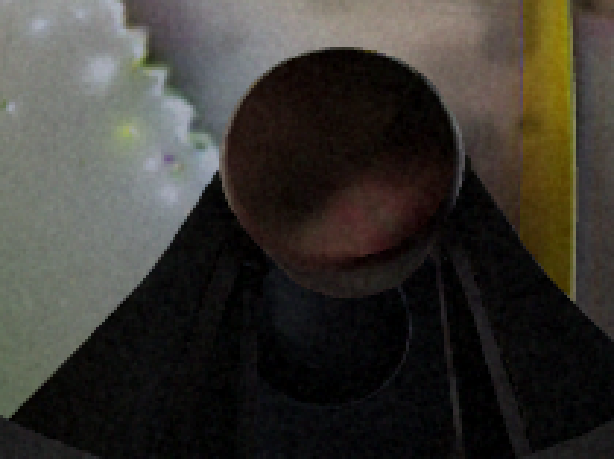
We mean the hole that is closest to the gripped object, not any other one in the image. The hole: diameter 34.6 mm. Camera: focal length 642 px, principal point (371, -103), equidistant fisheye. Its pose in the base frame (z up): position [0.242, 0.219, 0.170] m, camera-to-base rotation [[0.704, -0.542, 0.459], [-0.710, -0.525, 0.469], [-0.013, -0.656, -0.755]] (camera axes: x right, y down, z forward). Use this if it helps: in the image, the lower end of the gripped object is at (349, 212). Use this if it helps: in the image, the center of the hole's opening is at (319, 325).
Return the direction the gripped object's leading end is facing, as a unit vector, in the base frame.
[-0.01, 0.01, -1.00]

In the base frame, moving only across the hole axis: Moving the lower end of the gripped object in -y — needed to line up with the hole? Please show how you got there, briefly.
Move right ≈ -5.6 mm, along [0.70, -0.71, 0.00]
Move down in the image ≈ 21.8 mm, along [-0.71, -0.70, 0.00]
y: -5.6 × -0.71 + 21.8 × -0.7 = -11.3 mm
=> yes

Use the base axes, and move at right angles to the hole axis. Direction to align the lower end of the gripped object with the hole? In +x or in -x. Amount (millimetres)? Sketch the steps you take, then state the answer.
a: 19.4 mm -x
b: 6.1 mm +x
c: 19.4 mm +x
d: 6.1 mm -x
Move right ≈ -5.6 mm, along [0.70, -0.71, 0.00]
Move down in the image ≈ 21.8 mm, along [-0.71, -0.70, 0.00]
x: -5.6 × 0.7 + 21.8 × -0.71 = -19.4 mm
=> a

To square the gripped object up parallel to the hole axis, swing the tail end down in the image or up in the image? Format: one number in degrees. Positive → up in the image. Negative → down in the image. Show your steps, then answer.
Leading end at (349, 212)
30 mm back along its center line: (342, 167)
If it were straight, that would be at (340, 167)
The difference has a component of 0.0 px down in the image
At about 6.32 px/mm, that's 0.0 / 6.32 = 0.0 mm
Its tail end leans asin(0.0 / 30) = 0° that way
=> 0

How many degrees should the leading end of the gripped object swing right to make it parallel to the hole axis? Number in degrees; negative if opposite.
1

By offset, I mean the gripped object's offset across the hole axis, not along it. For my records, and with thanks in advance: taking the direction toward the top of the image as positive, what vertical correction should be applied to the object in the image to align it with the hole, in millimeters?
-21.8 mm

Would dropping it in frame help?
Yes

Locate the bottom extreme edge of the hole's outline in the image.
(318, 410)

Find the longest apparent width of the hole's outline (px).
182

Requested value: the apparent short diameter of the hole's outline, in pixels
168

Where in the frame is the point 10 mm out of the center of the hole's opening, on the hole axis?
(315, 322)

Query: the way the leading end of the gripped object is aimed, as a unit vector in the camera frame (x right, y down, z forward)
[0.00, 0.66, 0.75]

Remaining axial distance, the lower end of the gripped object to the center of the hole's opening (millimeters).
Unclear when looking along the axis: roughly 0 to 10 mm. A side view would help.

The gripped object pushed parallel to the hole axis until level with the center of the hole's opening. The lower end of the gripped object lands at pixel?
(350, 220)

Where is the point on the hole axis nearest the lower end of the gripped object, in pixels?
(316, 323)

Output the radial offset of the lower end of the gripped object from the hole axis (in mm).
22.5
